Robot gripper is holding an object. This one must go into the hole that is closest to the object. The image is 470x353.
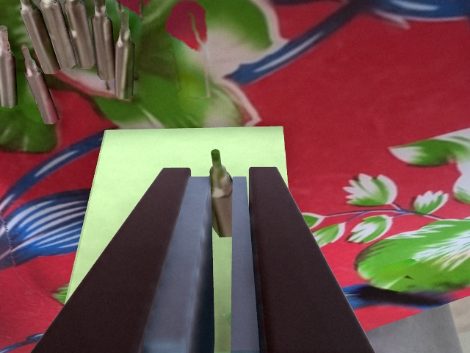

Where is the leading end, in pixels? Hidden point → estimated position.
(226, 228)
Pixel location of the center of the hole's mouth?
(238, 315)
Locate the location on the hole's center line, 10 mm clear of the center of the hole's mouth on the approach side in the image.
(237, 295)
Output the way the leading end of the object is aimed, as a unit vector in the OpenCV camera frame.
[0.04, 0.49, 0.87]
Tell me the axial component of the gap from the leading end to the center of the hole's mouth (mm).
28 mm
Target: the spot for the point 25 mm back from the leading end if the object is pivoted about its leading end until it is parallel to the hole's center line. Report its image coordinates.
(217, 129)
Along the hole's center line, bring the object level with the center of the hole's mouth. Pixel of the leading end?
(232, 293)
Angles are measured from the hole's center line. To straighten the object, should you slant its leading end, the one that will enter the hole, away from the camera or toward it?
toward
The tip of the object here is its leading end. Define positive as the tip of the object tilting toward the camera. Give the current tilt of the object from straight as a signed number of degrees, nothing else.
-8
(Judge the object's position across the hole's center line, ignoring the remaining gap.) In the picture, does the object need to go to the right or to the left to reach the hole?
It needs to go to the right.
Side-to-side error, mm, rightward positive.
-1 mm
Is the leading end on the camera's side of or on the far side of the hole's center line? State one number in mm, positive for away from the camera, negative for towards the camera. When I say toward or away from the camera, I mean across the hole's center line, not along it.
5
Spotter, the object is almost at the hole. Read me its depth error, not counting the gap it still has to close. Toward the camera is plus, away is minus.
-5 mm
